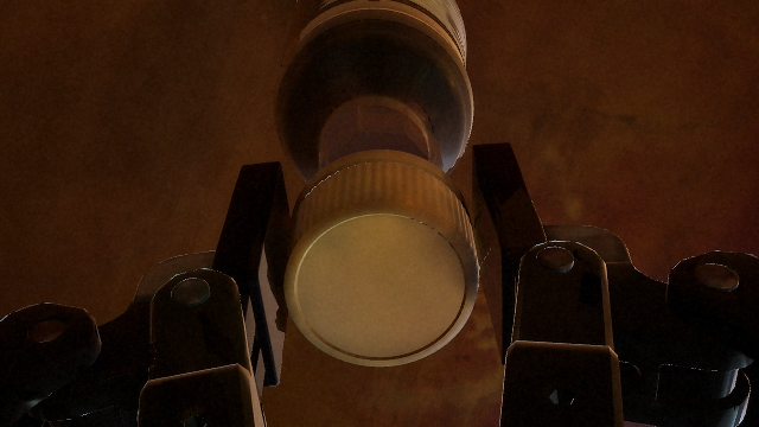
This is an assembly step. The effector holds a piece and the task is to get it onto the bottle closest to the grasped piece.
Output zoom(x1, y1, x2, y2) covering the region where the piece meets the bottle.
zoom(220, 50, 530, 360)
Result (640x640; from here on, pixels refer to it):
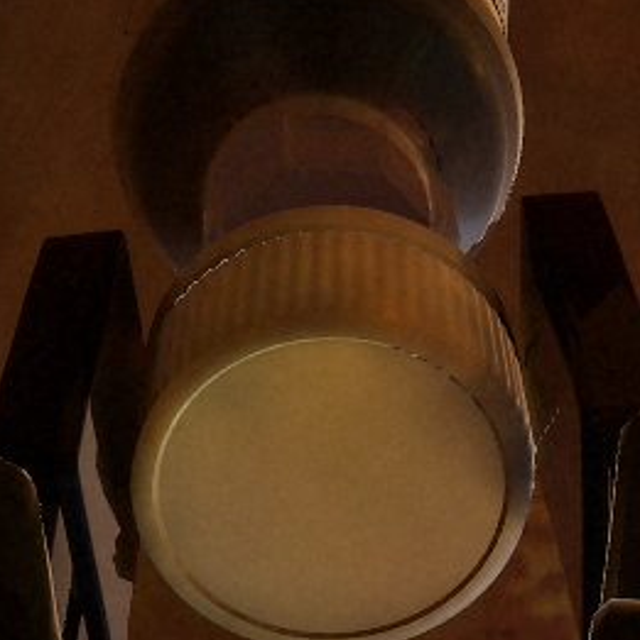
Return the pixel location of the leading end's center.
[330, 377]
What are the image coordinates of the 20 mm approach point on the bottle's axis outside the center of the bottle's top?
[330, 354]
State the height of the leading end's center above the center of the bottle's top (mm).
25
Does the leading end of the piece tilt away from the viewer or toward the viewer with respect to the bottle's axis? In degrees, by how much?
6 deg toward
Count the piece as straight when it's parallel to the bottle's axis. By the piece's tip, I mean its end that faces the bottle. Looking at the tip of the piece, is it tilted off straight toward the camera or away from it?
Toward
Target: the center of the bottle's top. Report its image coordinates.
[328, 279]
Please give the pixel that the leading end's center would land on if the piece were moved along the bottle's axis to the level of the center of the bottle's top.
[327, 279]
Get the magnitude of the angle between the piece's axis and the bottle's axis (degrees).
6
